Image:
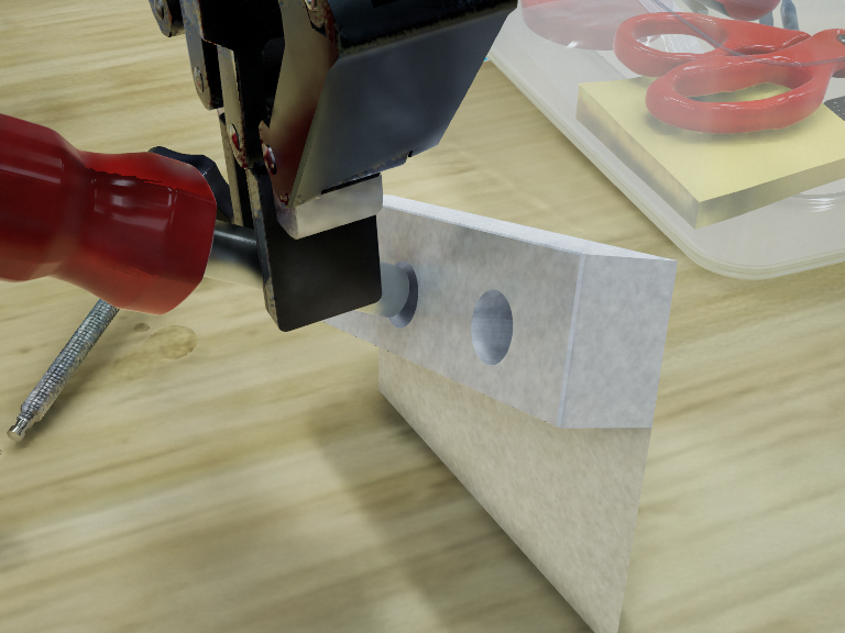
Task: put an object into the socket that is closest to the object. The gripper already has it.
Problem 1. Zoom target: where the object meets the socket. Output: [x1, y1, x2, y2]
[320, 230, 470, 380]
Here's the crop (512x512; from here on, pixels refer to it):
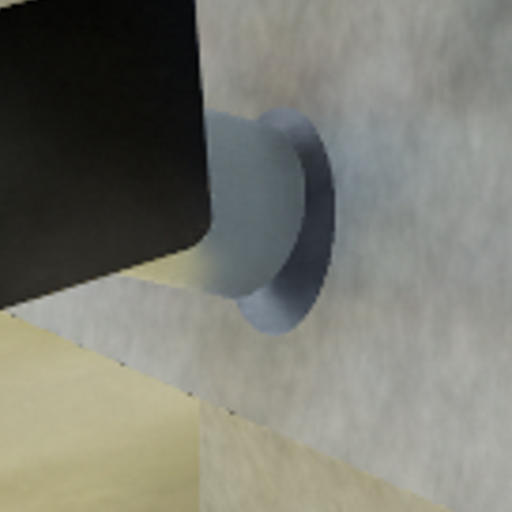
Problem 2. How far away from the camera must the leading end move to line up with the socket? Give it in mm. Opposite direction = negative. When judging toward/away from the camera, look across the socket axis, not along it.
0.7
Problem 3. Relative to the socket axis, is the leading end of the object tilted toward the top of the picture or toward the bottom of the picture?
down
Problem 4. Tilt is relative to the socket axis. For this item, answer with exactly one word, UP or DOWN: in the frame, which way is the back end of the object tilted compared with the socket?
UP
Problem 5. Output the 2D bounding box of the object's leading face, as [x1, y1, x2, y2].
[198, 125, 310, 299]
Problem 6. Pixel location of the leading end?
[253, 212]
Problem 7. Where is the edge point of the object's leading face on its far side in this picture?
[200, 208]
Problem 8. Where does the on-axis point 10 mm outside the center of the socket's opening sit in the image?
[134, 213]
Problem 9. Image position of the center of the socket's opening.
[277, 220]
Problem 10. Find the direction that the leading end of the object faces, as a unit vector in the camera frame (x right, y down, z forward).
[0.77, 0.18, 0.61]
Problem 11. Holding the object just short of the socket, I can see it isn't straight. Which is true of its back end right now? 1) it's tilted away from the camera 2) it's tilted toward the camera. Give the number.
2
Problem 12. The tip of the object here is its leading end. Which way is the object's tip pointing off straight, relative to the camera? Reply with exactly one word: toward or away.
away
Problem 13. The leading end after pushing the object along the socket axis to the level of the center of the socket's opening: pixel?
[283, 214]
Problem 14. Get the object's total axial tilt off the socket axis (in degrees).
11
